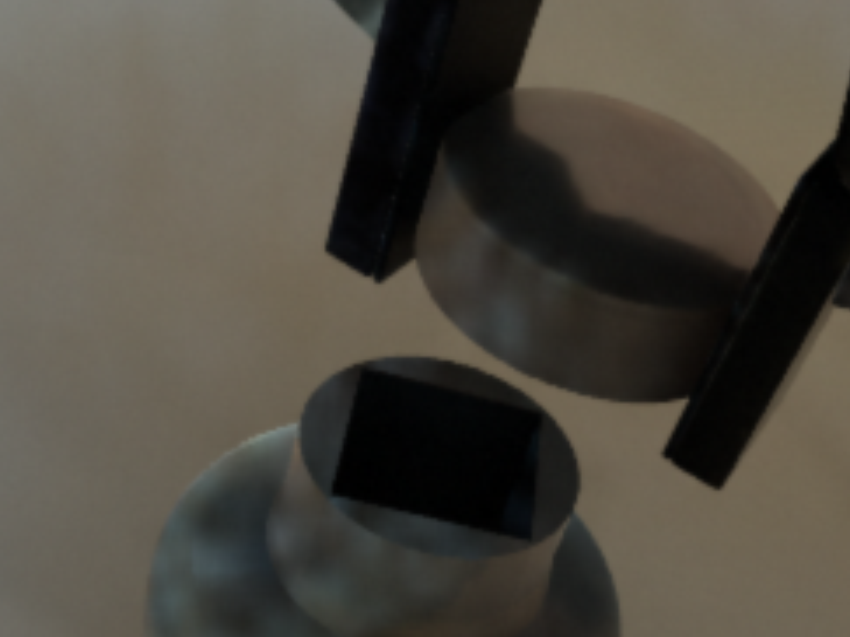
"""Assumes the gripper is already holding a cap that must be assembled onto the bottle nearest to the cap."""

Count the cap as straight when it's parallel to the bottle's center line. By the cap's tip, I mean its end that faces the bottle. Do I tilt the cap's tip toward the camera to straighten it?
Yes.
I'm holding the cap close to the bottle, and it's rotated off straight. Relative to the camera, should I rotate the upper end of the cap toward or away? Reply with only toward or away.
away
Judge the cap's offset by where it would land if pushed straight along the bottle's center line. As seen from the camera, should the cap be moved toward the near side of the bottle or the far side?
near
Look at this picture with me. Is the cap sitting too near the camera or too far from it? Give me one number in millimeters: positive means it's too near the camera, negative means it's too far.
-18 mm
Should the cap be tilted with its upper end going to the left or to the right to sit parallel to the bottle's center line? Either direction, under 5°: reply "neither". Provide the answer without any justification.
neither
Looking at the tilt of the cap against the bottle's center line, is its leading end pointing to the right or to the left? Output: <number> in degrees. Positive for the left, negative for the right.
0.6
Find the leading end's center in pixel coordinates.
(586, 280)
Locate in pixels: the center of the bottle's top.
(443, 450)
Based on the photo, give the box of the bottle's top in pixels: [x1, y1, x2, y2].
[297, 355, 578, 558]
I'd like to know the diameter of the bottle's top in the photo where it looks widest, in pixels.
288
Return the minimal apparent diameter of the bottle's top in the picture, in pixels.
190
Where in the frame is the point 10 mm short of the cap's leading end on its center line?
(614, 209)
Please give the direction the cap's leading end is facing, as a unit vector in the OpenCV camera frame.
[-0.33, 0.70, 0.63]
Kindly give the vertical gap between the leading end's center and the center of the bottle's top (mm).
15
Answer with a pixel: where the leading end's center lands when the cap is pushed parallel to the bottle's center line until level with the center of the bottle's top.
(549, 379)
